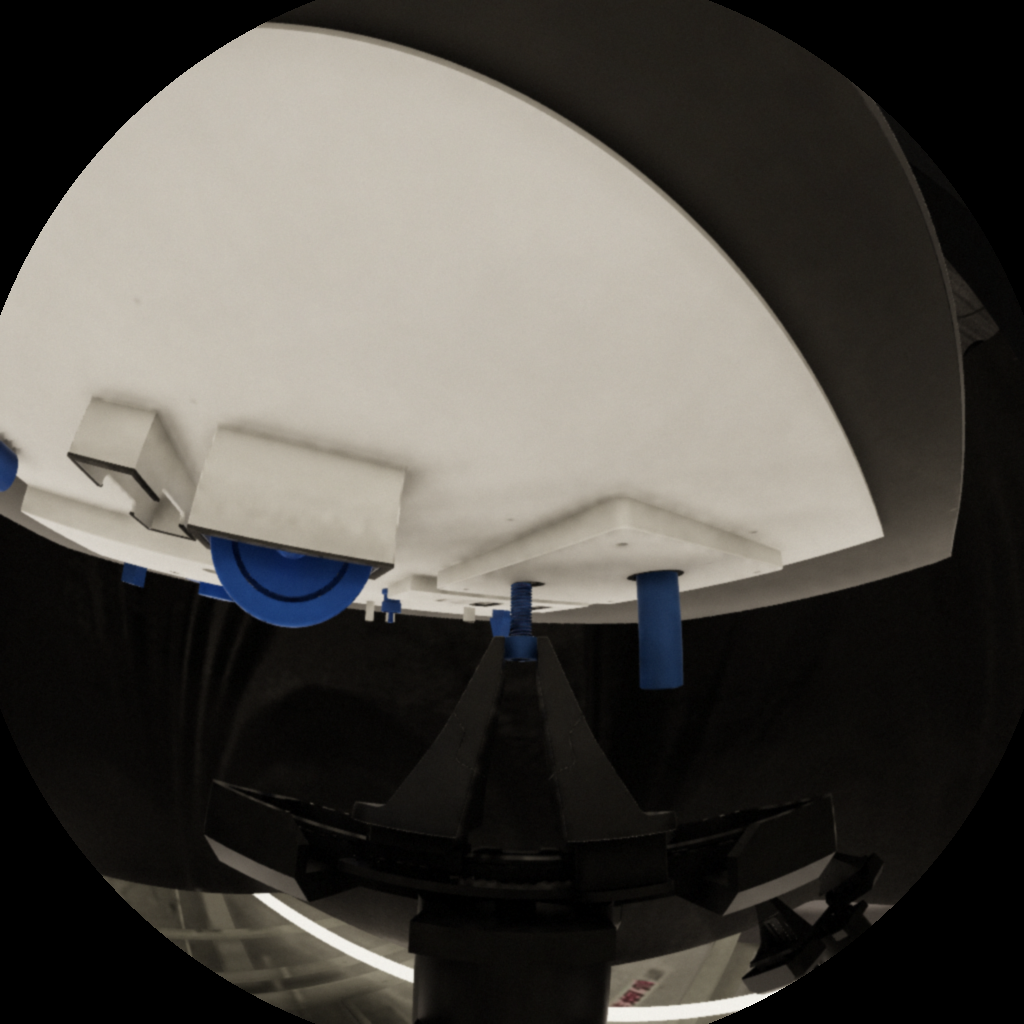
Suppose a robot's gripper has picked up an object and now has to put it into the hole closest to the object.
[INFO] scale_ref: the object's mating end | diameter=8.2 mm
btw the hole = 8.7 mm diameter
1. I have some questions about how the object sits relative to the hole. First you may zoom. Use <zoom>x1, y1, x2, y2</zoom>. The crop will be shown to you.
<zoom>480, 560, 590, 670</zoom>
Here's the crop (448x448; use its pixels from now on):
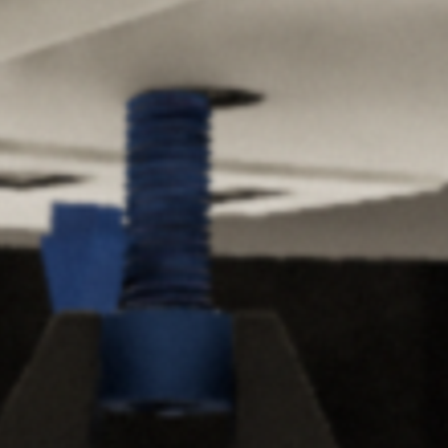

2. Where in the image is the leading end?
(169,103)

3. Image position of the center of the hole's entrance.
(199,99)

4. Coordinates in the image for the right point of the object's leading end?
(213,103)

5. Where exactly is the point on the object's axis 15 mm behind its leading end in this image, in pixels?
(168,259)

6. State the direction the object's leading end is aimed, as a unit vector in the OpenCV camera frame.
[0.01, -0.88, 0.47]

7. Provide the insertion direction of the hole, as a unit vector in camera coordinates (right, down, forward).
[0.01, -0.94, 0.34]

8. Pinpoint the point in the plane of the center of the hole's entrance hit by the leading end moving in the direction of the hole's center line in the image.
(169,90)

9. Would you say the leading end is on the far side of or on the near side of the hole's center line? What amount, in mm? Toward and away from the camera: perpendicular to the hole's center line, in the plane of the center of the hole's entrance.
Hard to tell from this view: probably between 11.0 mm to the near side and 0.0 mm. A closer look or another angle would help.

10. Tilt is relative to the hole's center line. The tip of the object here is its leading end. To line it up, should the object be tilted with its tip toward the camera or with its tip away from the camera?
Tilt it 8° with its tip toward the camera.

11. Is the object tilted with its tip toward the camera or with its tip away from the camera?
It's tilted 8° with its tip away from the camera.
